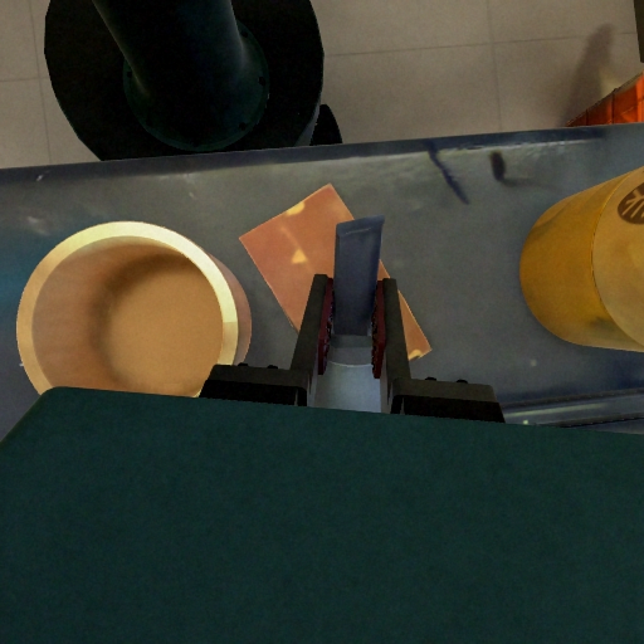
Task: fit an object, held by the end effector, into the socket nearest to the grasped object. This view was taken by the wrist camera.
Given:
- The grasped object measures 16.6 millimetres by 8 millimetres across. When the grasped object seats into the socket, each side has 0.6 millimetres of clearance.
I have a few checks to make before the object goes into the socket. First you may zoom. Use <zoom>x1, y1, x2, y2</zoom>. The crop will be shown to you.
<zoom>230, 160, 460, 390</zoom>
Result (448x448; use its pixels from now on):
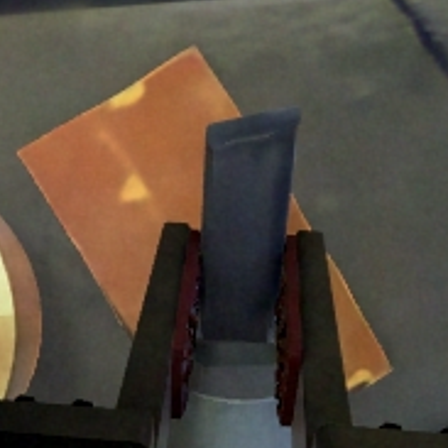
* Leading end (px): x=234, y=334
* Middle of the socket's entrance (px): x=236, y=354
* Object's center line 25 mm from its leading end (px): x=242, y=238
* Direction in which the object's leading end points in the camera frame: [-0.02, 0.78, 0.62]
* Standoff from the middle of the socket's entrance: 3 mm
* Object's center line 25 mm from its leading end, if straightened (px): x=241, y=228
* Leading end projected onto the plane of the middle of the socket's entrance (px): x=233, y=347
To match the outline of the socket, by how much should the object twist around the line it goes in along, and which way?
Anticlockwise, 8°.
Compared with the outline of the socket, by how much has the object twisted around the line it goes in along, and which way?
Clockwise, 8°.
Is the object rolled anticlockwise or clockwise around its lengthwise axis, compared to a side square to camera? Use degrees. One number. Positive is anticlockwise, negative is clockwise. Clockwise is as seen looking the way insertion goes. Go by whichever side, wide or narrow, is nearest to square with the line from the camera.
1
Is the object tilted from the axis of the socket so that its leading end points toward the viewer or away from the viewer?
Away
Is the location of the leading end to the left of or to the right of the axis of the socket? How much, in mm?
1 mm left
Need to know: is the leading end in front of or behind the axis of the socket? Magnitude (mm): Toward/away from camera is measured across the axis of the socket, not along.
3 mm behind
